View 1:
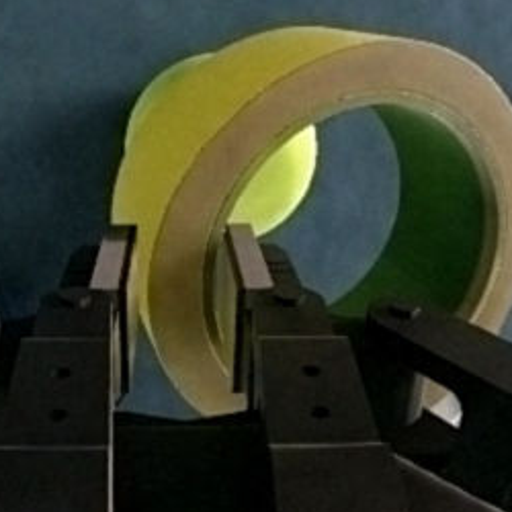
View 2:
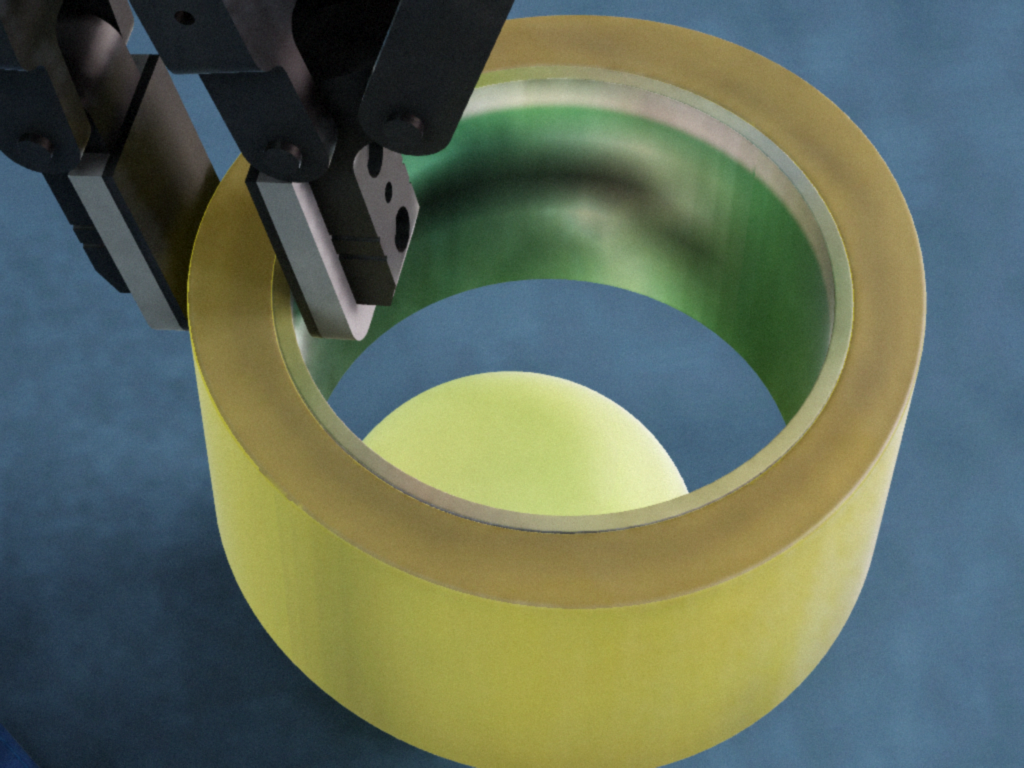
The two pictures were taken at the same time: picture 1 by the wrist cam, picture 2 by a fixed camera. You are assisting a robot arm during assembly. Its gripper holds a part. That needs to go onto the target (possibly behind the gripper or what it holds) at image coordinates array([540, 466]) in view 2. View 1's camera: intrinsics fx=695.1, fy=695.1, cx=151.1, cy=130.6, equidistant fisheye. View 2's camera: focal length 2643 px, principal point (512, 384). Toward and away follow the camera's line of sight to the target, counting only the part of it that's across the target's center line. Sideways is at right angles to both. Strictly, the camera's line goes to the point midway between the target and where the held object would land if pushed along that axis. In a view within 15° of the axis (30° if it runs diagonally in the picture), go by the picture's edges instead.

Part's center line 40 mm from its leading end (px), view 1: (352, 251)
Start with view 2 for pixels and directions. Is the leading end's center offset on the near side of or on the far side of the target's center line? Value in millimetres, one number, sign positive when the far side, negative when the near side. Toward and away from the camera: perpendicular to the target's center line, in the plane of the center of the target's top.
-7.5
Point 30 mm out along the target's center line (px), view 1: (320, 197)
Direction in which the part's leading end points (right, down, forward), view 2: [-0.01, 0.57, 0.82]
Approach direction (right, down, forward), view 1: [-0.34, -0.19, 0.92]
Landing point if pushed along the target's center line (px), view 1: (270, 193)
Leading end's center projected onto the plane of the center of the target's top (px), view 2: (542, 509)
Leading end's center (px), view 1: (289, 203)
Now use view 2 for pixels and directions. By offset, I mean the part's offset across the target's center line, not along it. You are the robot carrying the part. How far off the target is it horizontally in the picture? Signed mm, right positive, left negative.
+2.3 mm
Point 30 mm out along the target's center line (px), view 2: (573, 365)
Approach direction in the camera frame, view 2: [-0.15, 0.54, 0.83]
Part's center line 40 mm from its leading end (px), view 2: (561, 321)
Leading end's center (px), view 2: (554, 473)
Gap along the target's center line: 11.2 mm
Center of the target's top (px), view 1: (266, 170)
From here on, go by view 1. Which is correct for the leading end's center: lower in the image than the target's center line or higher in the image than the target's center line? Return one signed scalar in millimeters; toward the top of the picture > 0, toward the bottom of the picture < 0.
-5.6
